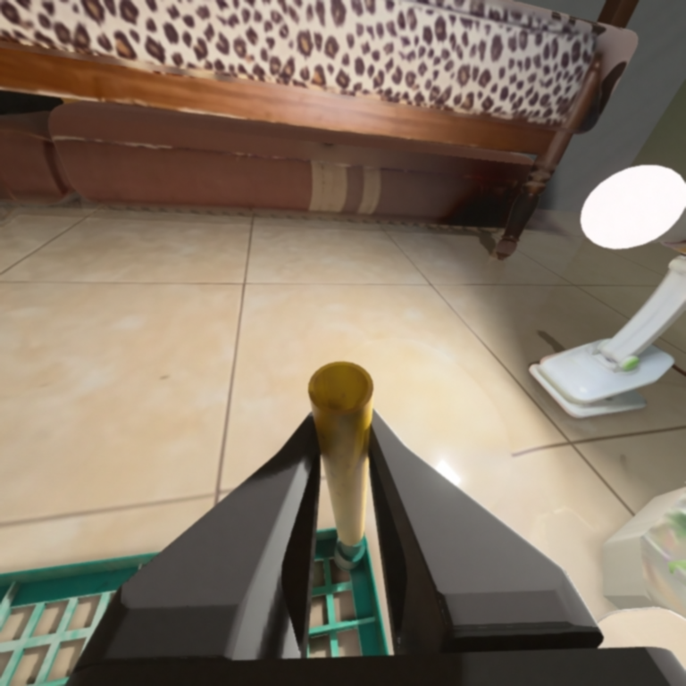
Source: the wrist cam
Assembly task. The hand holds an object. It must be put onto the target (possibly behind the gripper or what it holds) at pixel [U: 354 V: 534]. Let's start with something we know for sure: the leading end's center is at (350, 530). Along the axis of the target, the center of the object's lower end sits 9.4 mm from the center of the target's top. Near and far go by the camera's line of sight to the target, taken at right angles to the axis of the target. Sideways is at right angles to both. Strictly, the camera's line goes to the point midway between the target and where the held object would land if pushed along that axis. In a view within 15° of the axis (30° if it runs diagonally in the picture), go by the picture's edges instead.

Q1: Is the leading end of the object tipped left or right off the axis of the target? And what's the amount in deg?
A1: right, 5°
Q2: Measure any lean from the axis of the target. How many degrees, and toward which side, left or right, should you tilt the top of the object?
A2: 5 degrees, right
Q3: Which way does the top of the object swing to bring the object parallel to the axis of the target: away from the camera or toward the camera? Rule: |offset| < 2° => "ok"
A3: away
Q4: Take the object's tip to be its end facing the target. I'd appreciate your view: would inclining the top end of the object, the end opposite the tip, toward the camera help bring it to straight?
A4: No
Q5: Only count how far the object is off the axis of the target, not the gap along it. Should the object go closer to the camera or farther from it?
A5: Farther
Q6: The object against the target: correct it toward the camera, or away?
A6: away
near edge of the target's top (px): (350, 545)
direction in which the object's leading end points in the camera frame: [0.03, 0.70, 0.71]
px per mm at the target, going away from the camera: 1.4
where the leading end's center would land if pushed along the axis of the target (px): (348, 534)
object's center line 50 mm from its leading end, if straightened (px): (360, 500)
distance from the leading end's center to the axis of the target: 4.5 mm
